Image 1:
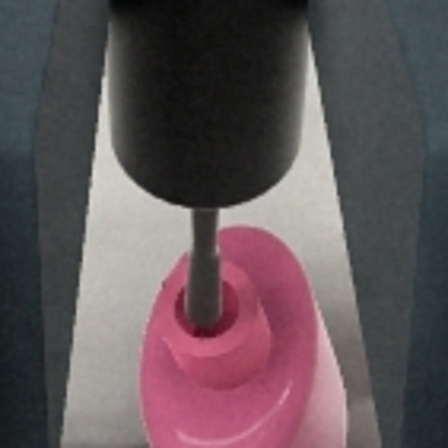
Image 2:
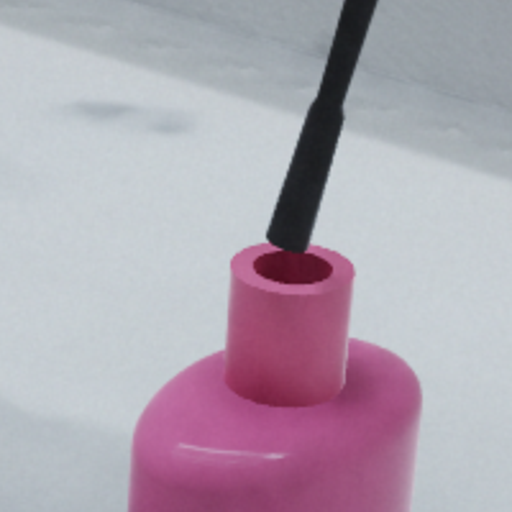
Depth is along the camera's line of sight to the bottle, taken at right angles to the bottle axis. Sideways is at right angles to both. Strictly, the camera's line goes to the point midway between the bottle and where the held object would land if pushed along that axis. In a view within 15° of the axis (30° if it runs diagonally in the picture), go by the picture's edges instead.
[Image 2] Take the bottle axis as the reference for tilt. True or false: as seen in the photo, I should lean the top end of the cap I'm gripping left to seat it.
True
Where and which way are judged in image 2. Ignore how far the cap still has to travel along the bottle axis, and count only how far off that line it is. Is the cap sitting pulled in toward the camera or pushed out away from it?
Pulled in toward the camera, 1.4 mm.
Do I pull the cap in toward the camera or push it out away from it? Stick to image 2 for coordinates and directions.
Push it out away from the camera, 1.4 mm.
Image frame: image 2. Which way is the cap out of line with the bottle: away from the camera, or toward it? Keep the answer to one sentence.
It is out of line toward the camera.
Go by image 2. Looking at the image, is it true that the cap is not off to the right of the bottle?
Yes
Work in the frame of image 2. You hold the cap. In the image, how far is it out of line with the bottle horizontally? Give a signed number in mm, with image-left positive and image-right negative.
+0.7 mm
